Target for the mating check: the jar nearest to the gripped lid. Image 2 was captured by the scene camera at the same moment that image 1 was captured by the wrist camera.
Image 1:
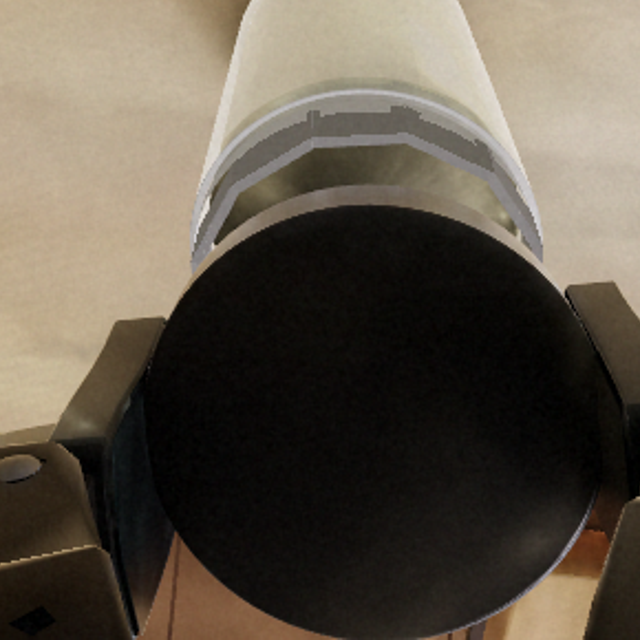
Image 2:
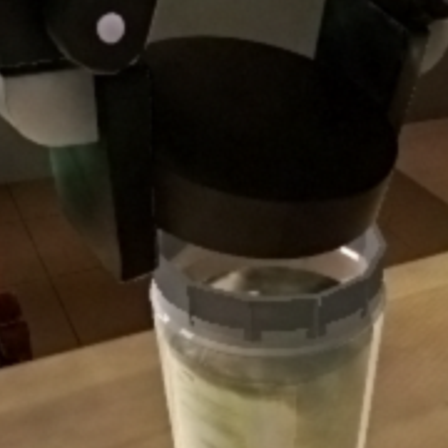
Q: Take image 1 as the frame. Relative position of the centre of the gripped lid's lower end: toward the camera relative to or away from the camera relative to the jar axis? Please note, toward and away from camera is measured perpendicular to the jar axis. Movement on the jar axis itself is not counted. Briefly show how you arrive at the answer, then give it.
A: Image 1: leading end at (373, 388), jar at (367, 295)
Image 2: leading end at (250, 169), jar at (271, 234)
Let g be the gap along the axis, d the offset away from image 1's camera, and s the offset to the right in image 1
s ≈ 0.4 mm
In image 1 it looks 11.2 mm out along the axis: 0.52 g + 0.85 d = 11.2
In image 2 it looks 12.0 mm out along the axis: 0.87 g + 0.4 d - 0.28 s = 12.0
Solving: g = 10.9 mm, d = 6.5 mm
So: away

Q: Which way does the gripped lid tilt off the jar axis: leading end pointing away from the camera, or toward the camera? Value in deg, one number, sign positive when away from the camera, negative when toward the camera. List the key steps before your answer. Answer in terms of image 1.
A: If it were straight, the gripped lid would be seen about 36° from end-on
It's seen about 21° from end-on
Its back end leans 36 - 21 = 15° toward the camera, so its leading end points away from the camera
So: 15
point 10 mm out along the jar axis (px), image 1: (368, 339)
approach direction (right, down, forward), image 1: [0.01, -0.35, 0.94]
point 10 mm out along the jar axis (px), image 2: (271, 186)
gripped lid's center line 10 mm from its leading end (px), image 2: (256, 123)
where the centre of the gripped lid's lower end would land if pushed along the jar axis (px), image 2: (251, 220)
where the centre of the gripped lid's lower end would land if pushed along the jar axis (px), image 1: (371, 338)

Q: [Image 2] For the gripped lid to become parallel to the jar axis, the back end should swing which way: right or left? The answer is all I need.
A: left

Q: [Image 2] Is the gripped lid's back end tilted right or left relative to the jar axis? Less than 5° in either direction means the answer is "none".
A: right

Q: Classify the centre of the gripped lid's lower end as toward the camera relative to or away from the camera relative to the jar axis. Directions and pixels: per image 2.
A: away
